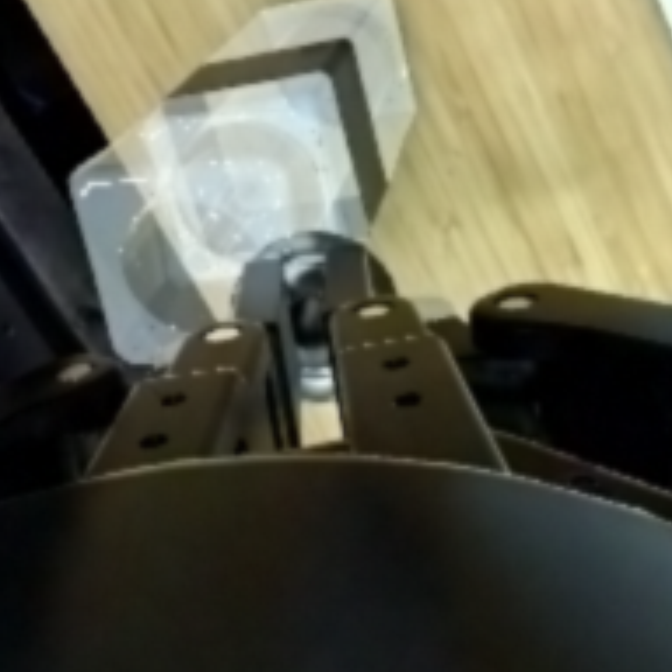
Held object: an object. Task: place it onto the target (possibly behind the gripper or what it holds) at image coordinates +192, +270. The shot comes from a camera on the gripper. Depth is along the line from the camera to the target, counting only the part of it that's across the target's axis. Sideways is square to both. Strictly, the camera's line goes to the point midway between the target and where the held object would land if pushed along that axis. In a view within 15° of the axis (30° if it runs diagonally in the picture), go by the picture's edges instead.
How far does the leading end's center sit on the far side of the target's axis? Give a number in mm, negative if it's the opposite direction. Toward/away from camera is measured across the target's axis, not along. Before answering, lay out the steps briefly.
Leading end at (314, 316), target at (192, 270)
Gap along the axis ≈ 12.9 mm
Pushed straight on, it lands at (329, 282)
Its miss has a component of 55.7 px to the near side
Scale that way ≈ 4.17 px/mm
Offset = 55.7 / 4.17 = 13.4 mm
Final answer: -13.4
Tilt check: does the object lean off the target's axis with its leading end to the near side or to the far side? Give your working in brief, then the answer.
If it were straight, the object would be seen about 35° from end-on
It's seen about 6° from end-on
Its rear end leans 35 - 6 = 29° to the near side, so its leading end points to the far side
Final answer: Far side
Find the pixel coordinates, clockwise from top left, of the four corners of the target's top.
(62, 172), (282, 159), (318, 366), (115, 365)
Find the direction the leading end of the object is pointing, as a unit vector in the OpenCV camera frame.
[0.04, 0.03, 1.00]
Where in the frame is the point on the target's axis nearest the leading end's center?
(170, 303)
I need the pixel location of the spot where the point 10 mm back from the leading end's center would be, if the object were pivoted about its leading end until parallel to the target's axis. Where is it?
(302, 346)
